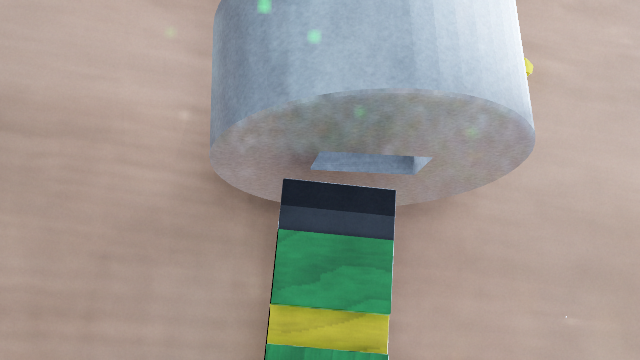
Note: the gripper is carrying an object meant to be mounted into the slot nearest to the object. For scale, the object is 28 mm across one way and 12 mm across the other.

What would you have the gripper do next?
Tilt the object's tail end 6° to the right, pivoting on its leading end. Roll it 8° clockwise, as seen from its tail end. Shift the object 9 mm to the right. Then guide it straight in.
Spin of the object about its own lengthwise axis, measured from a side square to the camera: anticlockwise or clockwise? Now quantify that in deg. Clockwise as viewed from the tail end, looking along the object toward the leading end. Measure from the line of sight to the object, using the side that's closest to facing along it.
clockwise, 5°
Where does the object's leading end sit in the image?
x=337, y=190
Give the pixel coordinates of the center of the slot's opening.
x=370, y=163
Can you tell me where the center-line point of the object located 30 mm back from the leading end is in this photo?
x=328, y=310
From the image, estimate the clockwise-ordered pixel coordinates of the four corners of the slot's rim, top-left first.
x=320, y=151, x=433, y=157, x=414, y=174, x=309, y=169
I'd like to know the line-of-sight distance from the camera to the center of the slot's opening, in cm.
16.7 cm
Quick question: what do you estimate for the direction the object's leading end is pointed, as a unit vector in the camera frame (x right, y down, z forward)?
[0.08, -0.94, 0.33]
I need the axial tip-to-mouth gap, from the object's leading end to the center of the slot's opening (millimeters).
7 mm
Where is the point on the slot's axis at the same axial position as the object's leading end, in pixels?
x=371, y=189
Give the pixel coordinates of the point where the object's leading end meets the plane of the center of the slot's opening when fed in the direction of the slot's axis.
x=336, y=164
